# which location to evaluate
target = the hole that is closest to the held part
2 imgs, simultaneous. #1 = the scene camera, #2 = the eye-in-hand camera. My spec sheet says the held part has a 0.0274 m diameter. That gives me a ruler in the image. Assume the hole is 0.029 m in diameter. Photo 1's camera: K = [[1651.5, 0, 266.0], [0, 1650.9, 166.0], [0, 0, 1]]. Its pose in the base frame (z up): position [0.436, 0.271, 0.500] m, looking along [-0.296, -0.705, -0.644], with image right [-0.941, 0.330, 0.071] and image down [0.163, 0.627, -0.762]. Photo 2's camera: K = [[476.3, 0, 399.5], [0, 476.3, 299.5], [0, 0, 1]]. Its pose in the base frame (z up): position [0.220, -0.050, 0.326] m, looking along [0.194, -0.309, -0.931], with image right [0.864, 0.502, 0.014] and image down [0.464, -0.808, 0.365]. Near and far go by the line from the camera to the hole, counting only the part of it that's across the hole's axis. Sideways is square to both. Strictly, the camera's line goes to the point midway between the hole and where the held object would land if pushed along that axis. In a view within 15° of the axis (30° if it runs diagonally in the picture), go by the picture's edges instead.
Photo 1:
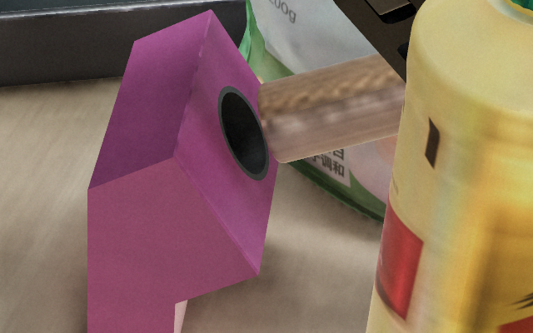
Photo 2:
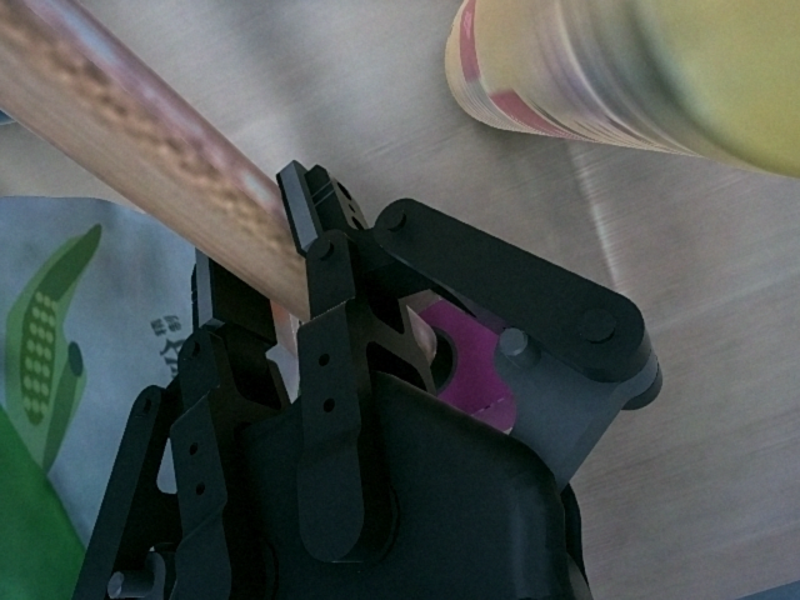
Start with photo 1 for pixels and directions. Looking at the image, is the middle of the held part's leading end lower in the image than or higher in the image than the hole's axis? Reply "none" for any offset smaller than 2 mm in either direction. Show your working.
Leading end at [270, 124], hole at [243, 133]
Gap along the axis ≈ 9.8 mm
Pushed straight in, it lands at [244, 133]
Its miss has a component of 0.9 px down in the image
Scale that way ≈ 3.0 px/mm
Offset = 0.9 / 3.0 = 0.3 mm
=> none
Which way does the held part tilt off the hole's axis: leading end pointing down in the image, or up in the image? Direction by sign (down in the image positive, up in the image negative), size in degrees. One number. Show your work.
Leading end at [270, 124]
30 mm back along its center line: [356, 101]
If it were straight, that would be at [350, 93]
The difference has a component of 9.7 px down in the image
At about 3.07 px/mm, that's 9.7 / 3.07 = 3.2 mm
Its tail end leans asin(3.2 / 30) = 6° that way, so its leading end points up in the image
=> -6
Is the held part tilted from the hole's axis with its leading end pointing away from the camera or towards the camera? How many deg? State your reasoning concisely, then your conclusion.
Leading end at [270, 124]
30 mm back along its center line: [356, 101]
If it were straight, that would be at [350, 93]
The difference has a component of 4.3 px away from the camera
At about 1.01 px/mm, that's 4.3 / 1.01 = 4.3 mm
Its tail end leans asin(4.3 / 30) = 8° that way, so its leading end points towards the camera
=> towards, 8°
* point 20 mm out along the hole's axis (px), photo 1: [296, 113]
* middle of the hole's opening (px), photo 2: [419, 363]
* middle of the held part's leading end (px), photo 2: [408, 354]
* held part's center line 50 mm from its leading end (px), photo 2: [325, 286]
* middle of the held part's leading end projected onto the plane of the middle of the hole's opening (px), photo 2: [419, 362]
